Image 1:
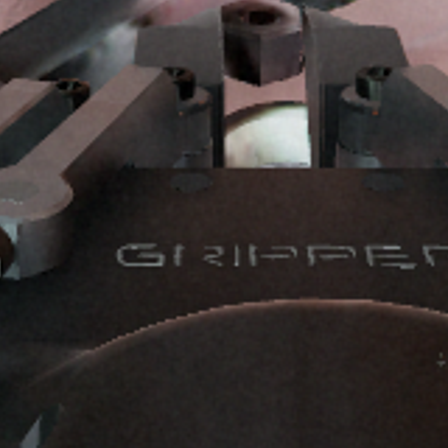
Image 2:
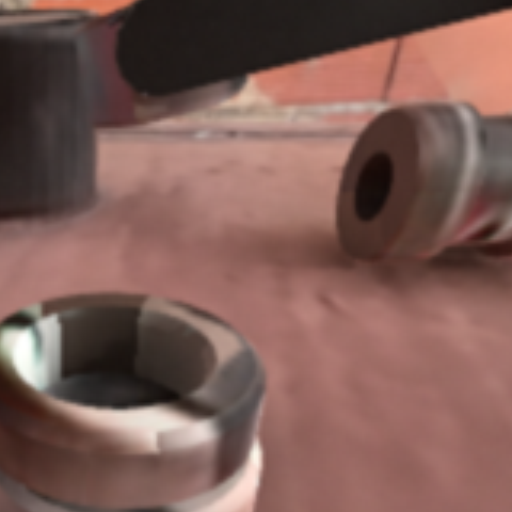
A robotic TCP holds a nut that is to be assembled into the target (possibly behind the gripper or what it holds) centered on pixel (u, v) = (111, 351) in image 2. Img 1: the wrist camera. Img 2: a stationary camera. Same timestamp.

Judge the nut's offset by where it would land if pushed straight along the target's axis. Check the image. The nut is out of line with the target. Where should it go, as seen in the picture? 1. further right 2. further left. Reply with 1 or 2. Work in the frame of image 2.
2

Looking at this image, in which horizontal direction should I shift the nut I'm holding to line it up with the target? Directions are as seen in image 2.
To the left.

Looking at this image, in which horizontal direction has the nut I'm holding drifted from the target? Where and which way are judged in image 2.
To the right.

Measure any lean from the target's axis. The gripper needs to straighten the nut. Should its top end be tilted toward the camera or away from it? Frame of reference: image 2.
toward

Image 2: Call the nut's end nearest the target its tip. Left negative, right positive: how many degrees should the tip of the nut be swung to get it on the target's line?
-12°

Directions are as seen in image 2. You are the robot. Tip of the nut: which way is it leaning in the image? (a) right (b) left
a

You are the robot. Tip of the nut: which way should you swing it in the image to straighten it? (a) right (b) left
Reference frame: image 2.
b
